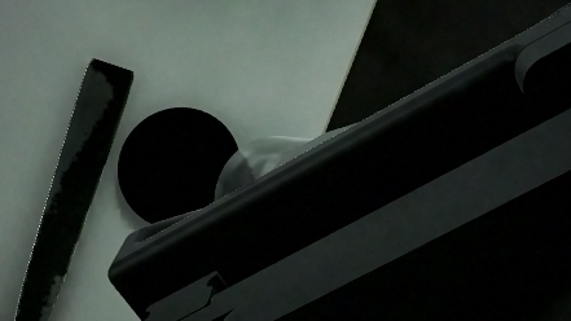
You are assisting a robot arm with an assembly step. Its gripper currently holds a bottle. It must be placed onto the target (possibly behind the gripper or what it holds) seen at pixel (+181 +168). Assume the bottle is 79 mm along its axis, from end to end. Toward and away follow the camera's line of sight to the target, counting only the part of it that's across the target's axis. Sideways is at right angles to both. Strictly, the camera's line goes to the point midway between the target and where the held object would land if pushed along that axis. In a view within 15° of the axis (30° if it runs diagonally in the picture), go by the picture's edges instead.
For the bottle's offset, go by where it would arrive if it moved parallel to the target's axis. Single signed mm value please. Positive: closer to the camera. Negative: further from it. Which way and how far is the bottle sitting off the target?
-20
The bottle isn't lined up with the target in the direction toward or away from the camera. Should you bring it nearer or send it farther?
Nearer
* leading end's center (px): x=274, y=199
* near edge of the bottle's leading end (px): x=222, y=170
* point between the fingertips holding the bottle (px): x=348, y=208
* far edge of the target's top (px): x=233, y=196
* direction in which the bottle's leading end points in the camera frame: [-0.48, -0.03, 0.88]
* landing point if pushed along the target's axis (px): x=251, y=187
